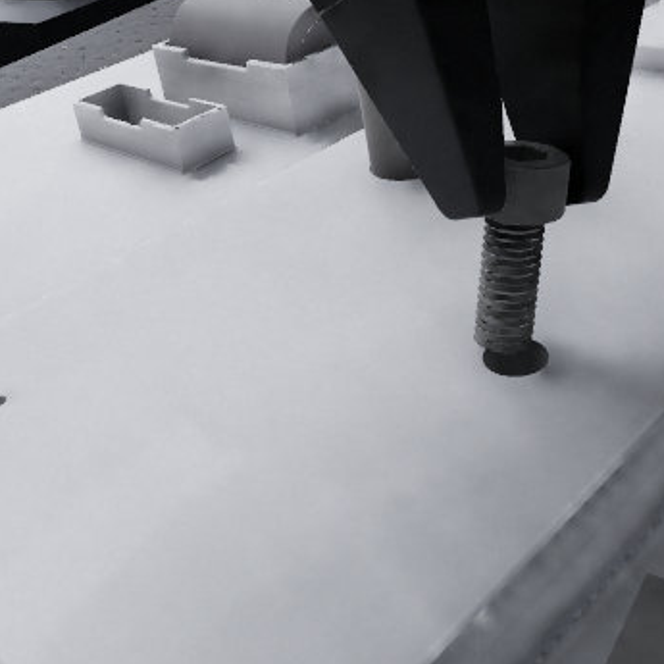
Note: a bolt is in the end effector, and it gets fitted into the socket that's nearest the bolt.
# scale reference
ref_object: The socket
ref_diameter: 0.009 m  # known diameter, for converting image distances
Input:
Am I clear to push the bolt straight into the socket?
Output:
Not yet. Swing the bolt's upper end 10.9° left and 6.5° towards the camera, pivoting on its lower end. Shift the bolt 1.6 mm right and 2.5 mm towards the camera. Then guide it straight in.
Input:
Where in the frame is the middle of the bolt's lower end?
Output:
[502, 340]
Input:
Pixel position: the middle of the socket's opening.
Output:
[515, 356]
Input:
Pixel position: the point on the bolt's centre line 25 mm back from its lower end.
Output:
[519, 175]
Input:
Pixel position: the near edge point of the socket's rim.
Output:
[517, 375]
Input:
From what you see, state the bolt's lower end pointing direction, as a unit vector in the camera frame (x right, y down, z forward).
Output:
[-0.03, 0.96, 0.29]
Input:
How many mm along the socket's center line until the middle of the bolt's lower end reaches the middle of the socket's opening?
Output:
1.1 mm
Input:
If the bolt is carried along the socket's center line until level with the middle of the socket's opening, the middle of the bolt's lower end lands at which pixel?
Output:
[503, 346]
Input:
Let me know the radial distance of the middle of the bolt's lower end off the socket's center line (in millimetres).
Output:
2.9 mm
